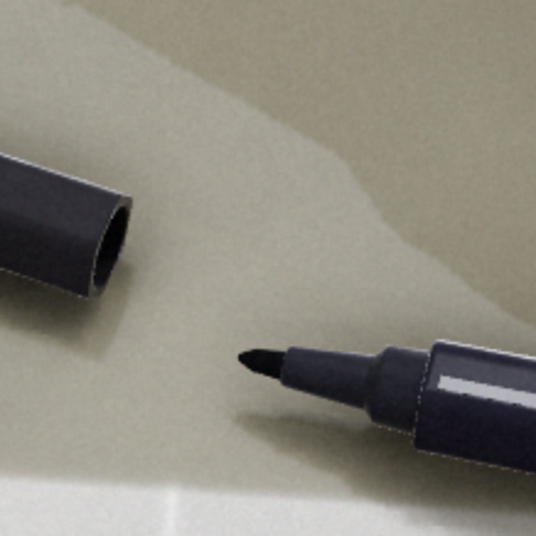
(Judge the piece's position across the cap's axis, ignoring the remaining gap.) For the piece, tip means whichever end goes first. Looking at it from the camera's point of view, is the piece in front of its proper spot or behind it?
front
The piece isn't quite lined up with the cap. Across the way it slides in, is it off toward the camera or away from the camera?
toward
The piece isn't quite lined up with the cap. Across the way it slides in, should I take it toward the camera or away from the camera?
away
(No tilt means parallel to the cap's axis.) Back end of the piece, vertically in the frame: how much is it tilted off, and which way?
8°, up
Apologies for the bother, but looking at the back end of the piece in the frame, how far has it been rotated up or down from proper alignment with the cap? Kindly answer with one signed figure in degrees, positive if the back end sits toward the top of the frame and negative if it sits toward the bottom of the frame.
+8°
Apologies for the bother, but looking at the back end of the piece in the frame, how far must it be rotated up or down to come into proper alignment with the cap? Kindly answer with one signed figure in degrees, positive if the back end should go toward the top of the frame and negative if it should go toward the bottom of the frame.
-8°
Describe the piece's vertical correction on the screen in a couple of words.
Move it up
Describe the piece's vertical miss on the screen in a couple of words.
Too far down
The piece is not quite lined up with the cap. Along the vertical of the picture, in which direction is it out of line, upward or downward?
Downward
